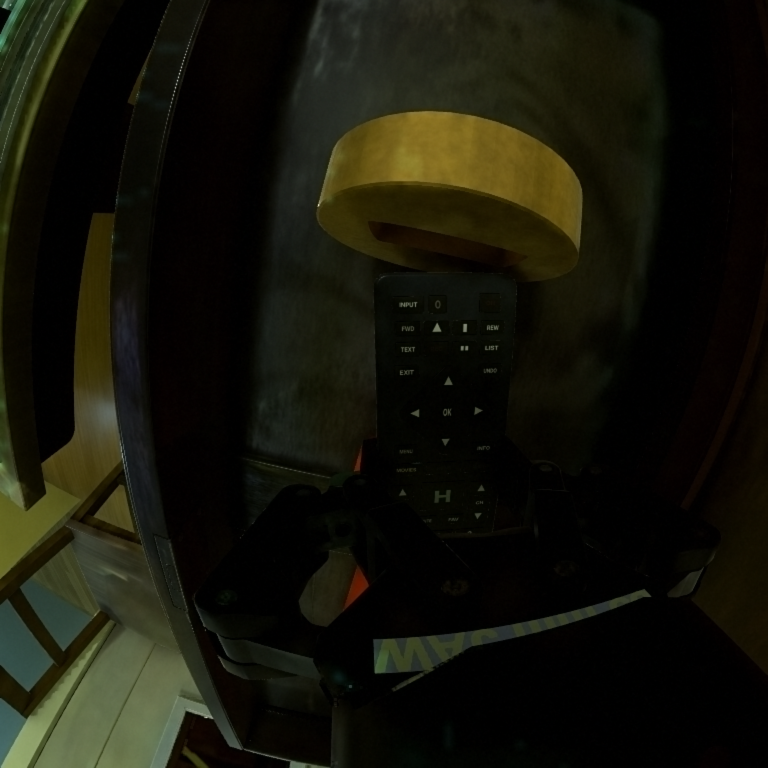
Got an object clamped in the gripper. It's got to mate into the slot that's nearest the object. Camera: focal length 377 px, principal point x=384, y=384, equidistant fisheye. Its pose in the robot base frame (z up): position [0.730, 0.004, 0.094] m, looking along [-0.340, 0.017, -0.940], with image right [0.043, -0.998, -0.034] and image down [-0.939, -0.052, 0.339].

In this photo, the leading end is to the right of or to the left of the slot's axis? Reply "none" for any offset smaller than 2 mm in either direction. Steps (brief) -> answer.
Leading end at x=443, y=271, slot at x=445, y=245
Gap along the axis ≈ 7.5 mm
Pushed straight in, it lands at x=446, y=252
Its miss has a component of 2.5 px to the right
Scale that way ≈ 2.73 px/mm
Offset = 2.5 / 2.73 = 0.9 mm
=> none
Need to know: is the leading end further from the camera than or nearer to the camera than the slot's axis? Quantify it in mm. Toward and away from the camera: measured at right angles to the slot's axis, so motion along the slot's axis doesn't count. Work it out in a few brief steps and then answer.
Leading end at x=443, y=271, slot at x=445, y=245
Gap along the axis ≈ 7.5 mm
Pushed straight in, it lands at x=446, y=252
Its miss has a component of 7.4 px further from the camera
Scale that way ≈ 0.81 px/mm
Offset = 7.4 / 0.81 = 9.1 mm
=> further, 9.1 mm
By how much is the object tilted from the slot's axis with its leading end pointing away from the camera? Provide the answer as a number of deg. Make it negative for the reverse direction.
-13
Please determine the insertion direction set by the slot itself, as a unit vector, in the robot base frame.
[0.95, -0.13, -0.27]
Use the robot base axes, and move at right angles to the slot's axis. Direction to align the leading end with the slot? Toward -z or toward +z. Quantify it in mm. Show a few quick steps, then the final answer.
Move to the right ≈ -0.9 mm, along [-0.10, -0.99, 0.12]
Move further from the camera ≈ -9.2 mm, along [-0.28, -0.09, -0.96]
z: -0.9 × 0.12 + -9.2 × -0.96 = 8.7 mm
=> +z, 8.7 mm
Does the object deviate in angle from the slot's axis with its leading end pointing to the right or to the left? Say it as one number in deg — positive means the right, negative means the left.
-10
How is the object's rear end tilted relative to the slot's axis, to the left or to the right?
right
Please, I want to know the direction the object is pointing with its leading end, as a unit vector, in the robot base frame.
[1.00, 0.06, -0.06]
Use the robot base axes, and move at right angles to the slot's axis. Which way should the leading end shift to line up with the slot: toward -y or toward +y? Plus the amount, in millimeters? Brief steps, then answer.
Move to the right ≈ -0.9 mm, along [-0.10, -0.99, 0.12]
Move further from the camera ≈ -9.2 mm, along [-0.28, -0.09, -0.96]
y: -0.9 × -0.99 + -9.2 × -0.09 = 1.7 mm
=> +y, 1.7 mm
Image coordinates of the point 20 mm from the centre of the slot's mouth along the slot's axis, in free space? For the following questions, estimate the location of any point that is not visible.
x=436, y=298
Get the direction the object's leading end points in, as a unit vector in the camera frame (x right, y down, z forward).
[-0.02, -0.96, -0.28]
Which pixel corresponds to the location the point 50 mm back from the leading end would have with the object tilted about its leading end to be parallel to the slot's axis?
x=419, y=402
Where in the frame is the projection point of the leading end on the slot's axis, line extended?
x=442, y=264
